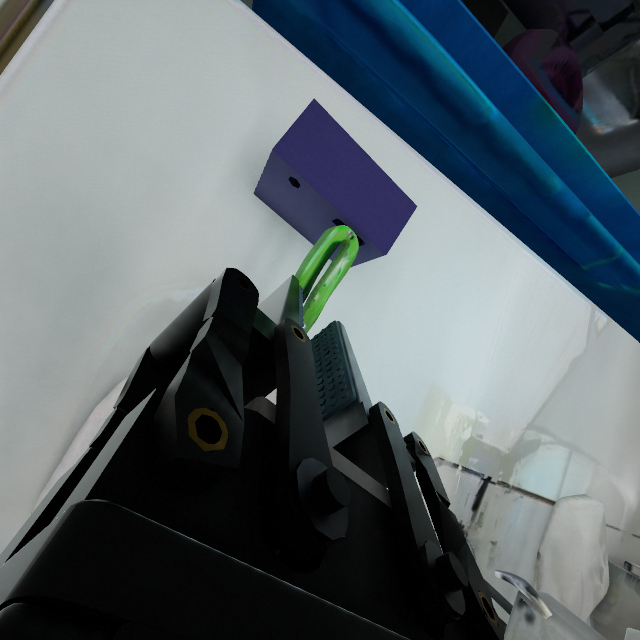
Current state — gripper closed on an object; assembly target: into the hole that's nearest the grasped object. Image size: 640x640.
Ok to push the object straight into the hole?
No. Tilt the object's back end 3° to the far side, pivoting on its leading end. Turn it 14° counterclockwise, as seen from its back end. Move the object 12.7 mm to the far side. Then slide it straight in.
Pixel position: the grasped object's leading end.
(349, 231)
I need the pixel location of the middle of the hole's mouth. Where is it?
(349, 232)
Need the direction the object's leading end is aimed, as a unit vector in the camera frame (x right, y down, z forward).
[0.51, -0.82, 0.27]
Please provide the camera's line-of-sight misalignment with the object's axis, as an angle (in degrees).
58
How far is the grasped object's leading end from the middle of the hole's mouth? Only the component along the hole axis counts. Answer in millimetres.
6.3 mm
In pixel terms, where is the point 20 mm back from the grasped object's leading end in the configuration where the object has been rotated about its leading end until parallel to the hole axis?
(331, 258)
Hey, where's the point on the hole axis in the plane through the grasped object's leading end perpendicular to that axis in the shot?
(343, 240)
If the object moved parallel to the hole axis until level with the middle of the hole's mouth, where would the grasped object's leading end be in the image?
(355, 223)
